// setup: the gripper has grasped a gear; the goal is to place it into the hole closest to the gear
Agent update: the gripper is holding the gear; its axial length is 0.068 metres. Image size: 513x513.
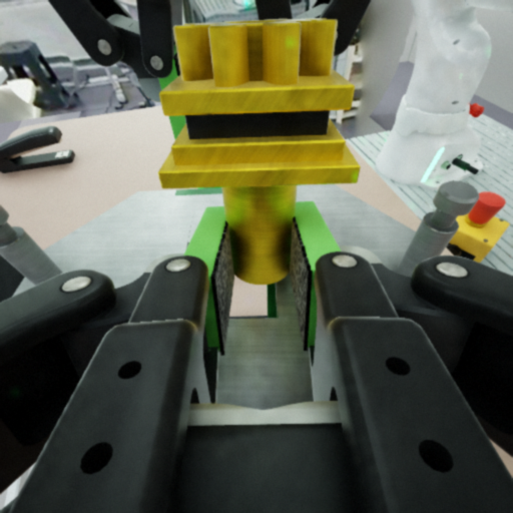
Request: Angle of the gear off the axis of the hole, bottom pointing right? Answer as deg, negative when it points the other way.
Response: -2

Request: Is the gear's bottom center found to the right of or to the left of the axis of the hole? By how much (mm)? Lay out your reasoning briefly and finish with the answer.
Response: Bottom at (261, 263), hole at (227, 275)
Gap along the axis ≈ 7.3 mm
Pushed straight in, it lands at (262, 275)
Its miss has a component of 34.1 px right
Scale that way ≈ 2.61 px/mm
Offset = 34.1 / 2.61 = 13.1 mm
Answer: 13.1 mm right

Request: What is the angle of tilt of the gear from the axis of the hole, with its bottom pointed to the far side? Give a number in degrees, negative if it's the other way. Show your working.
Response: Bottom at (261, 263)
50 mm back along its center line: (257, 114)
If it were straight, that would be at (254, 127)
The difference has a component of 15.3 px to the far side
At about 1.95 px/mm, that's 15.3 / 1.95 = 7.8 mm
Its tail end leans asin(7.8 / 50) = 9° that way, so its bottom points to the near side
Answer: -9

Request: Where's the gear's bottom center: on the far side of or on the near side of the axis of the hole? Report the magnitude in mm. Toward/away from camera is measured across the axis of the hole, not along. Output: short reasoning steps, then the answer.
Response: Bottom at (261, 263), hole at (227, 275)
Gap along the axis ≈ 7.3 mm
Pushed straight in, it lands at (262, 275)
Its miss has a component of 4.1 px to the near side
Scale that way ≈ 2.1 px/mm
Offset = 4.1 / 2.1 = 2.0 mm
Answer: 2.0 mm to the near side
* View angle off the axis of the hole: 37°
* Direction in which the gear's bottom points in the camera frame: [0.03, 0.76, 0.65]
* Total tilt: 9°
